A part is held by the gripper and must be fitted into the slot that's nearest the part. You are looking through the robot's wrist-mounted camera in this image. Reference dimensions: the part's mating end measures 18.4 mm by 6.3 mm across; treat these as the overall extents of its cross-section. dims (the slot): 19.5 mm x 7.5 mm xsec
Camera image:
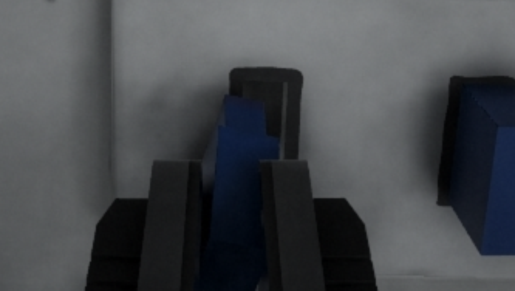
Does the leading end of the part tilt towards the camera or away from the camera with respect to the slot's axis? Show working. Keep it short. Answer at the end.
If it were straight, the part would be seen about 25° from end-on
It's seen about 39° from end-on
Its tail end leans 39 - 25 = 14° away from the camera, so its leading end points towards the camera
Answer: Towards
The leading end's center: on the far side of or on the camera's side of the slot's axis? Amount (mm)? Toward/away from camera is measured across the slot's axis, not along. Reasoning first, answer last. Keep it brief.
Leading end at x=228, y=143, slot at x=263, y=136
Gap along the axis ≈ 3.0 mm
Pushed straight in, it lands at x=228, y=134
Its miss has a component of 3.0 px towards the camera
Scale that way ≈ 5.62 px/mm
Offset = 3.0 / 5.62 = 0.5 mm
Answer: 0.5 mm to the camera's side
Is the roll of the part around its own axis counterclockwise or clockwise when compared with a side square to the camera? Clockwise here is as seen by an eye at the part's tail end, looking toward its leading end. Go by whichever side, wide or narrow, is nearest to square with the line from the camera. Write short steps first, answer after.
Across its leading end, its midline runs from x=209, y=139 to x=247, y=146
Square to the camera, that would run from x=209, y=143 to x=248, y=142
So it's rolled about 16° clockwise
Answer: Clockwise
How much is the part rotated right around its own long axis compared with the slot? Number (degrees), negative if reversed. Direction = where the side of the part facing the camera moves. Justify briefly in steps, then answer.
Across its leading end, its midline runs from x=209, y=139 to x=247, y=146
Matched to the slot, that would run from x=209, y=142 to x=248, y=143
So it's rolled about 13° right
Answer: +13
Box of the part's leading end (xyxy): [195, 93, 264, 188]
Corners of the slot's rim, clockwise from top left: x=242, y=80, x=289, y=81, x=282, y=190, x=237, y=189
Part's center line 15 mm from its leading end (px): x=229, y=209
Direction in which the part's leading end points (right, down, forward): [-0.01, -0.52, 0.85]
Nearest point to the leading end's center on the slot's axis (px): x=263, y=144
